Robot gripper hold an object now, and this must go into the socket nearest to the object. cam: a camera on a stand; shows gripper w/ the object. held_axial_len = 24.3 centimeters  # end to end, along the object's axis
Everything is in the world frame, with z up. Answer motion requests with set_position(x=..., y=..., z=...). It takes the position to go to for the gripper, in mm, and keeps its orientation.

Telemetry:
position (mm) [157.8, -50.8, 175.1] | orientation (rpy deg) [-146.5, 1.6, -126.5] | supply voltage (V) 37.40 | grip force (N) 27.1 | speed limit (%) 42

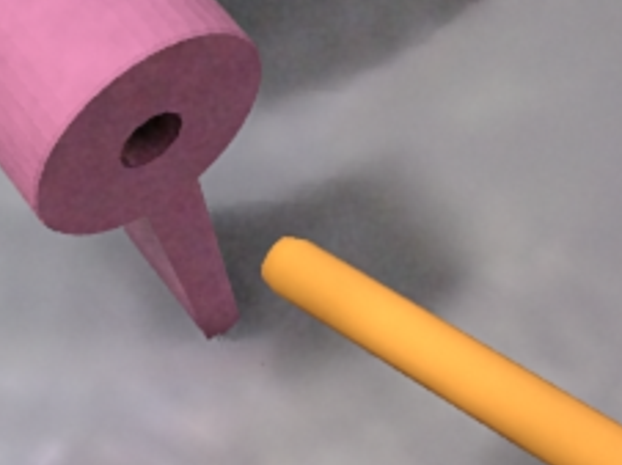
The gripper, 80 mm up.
set_position(x=157.8, y=-50.8, z=255.1)
